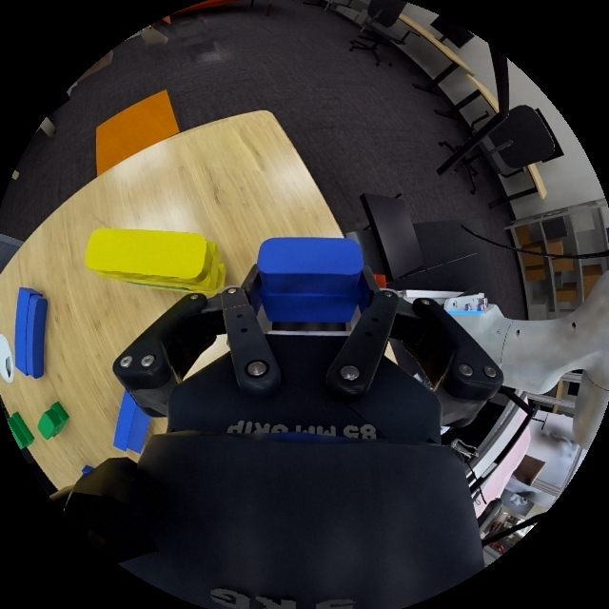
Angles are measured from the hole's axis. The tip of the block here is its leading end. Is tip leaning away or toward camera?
away

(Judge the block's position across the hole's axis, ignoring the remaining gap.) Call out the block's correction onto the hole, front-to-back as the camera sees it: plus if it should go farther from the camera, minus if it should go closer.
-3.6 mm

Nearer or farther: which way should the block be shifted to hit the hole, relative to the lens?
Nearer
